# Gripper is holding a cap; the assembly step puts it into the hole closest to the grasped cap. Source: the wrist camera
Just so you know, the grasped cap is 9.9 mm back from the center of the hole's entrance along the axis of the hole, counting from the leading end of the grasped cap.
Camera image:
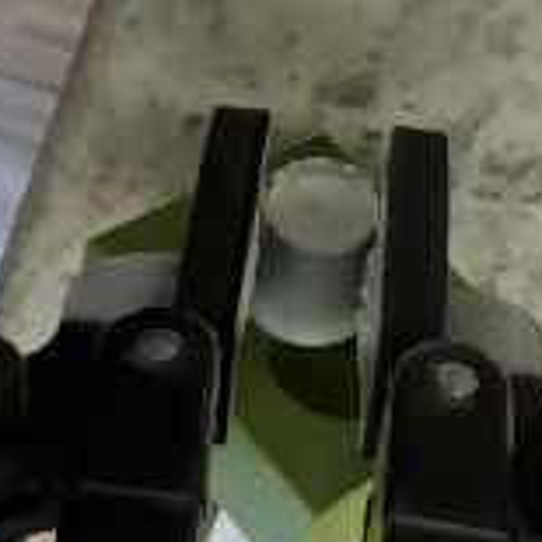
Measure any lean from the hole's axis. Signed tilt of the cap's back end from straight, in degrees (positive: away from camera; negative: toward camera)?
-7°
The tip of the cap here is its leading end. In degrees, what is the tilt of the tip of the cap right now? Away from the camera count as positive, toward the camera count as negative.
+7°
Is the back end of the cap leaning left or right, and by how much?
Left, 7°
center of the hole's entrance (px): (338, 355)
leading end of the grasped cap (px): (309, 289)
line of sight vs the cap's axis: 34°
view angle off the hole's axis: 38°
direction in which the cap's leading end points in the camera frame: [-0.08, 0.61, 0.79]
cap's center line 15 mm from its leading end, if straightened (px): (337, 215)
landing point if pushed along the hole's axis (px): (293, 334)
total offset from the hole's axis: 6.7 mm
